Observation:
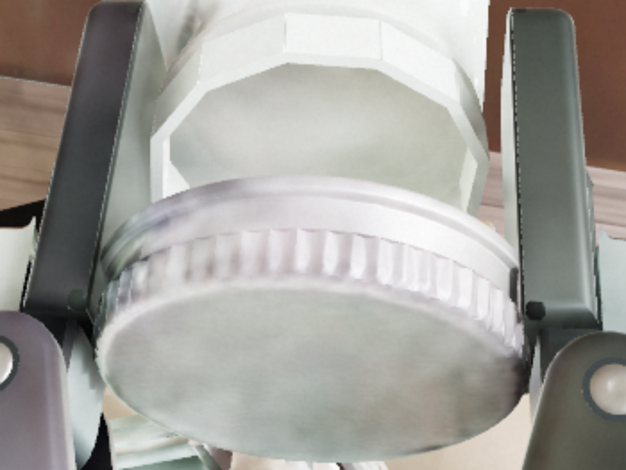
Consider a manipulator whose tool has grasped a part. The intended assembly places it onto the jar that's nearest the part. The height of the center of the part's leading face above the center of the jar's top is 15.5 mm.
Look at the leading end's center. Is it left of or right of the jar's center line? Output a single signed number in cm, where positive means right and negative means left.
-0.01
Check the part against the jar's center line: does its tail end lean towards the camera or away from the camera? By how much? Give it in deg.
11 degrees away
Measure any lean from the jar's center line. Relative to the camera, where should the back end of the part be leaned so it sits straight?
Toward the camera
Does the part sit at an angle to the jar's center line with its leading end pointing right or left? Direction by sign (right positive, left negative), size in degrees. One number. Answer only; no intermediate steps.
2
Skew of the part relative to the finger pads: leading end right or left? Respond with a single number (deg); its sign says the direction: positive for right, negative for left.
-1
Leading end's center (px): (314, 292)
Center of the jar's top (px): (317, 183)
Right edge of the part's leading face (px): (531, 302)
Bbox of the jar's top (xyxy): [149, 52, 488, 292]
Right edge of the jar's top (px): (488, 187)
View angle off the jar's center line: 46 degrees
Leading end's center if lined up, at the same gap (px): (315, 291)
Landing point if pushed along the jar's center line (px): (316, 184)
